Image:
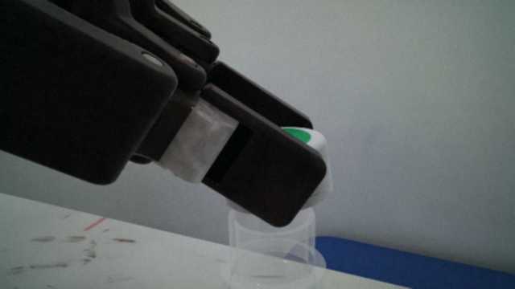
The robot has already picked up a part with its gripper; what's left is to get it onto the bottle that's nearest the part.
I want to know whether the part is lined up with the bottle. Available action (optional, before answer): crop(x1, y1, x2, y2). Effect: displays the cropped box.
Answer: crop(170, 129, 330, 289)
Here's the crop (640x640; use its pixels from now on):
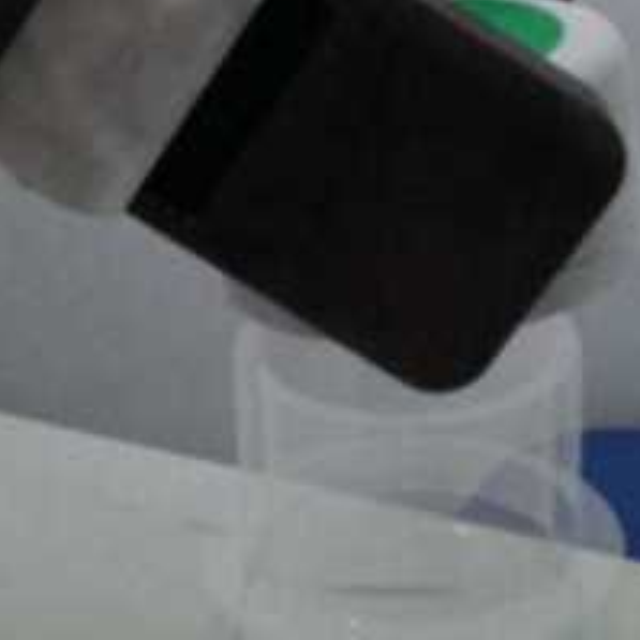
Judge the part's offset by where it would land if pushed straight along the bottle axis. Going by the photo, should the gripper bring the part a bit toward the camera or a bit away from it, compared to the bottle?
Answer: A bit toward the camera, 6 mm.
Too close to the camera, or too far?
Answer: Too far.
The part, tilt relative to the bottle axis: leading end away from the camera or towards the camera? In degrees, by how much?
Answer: 2.3 degrees towards
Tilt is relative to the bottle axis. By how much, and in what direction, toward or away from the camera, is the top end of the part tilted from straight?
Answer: 2.3° away from the camera
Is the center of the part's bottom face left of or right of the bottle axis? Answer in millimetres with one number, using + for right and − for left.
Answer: 2
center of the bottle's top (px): [407, 340]
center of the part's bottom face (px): [432, 252]
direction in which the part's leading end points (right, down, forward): [0.12, 0.95, 0.29]
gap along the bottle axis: 4 mm
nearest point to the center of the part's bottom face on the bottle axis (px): [406, 288]
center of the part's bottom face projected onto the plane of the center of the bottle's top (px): [433, 302]
